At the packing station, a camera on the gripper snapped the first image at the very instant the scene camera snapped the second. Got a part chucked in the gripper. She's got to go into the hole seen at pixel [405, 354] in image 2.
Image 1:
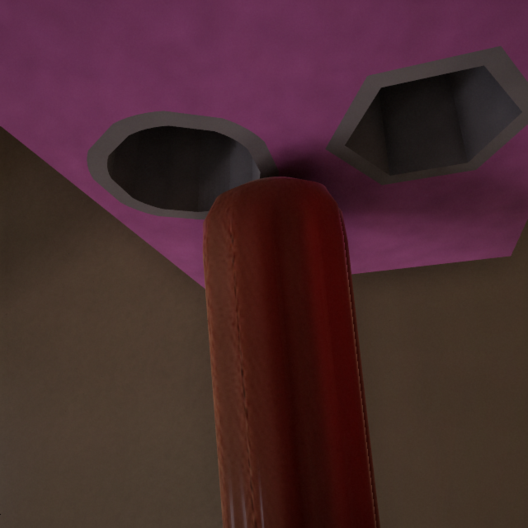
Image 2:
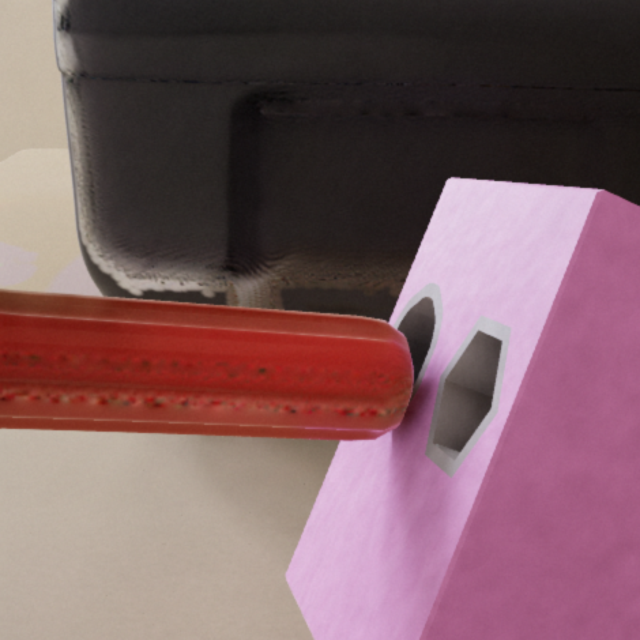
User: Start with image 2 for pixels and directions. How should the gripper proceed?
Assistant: Tilt the part's tail end 16 degrees up in the image, pivoting on its leading end. Move the part 3.7 mm up in the image and 10.2 mm farther from the camera. Then slide it straight in.
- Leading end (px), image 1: [269, 182]
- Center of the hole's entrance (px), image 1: [185, 175]
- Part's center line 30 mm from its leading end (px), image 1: [292, 426]
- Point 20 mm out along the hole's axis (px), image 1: [175, 326]
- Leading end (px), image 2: [408, 381]
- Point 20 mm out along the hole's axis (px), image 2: [287, 309]
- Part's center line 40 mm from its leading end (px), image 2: [121, 366]
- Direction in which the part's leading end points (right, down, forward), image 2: [0.92, 0.10, 0.37]
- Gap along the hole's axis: 1.4 mm
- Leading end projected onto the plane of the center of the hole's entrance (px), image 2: [417, 384]
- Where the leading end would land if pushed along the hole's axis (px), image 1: [269, 173]
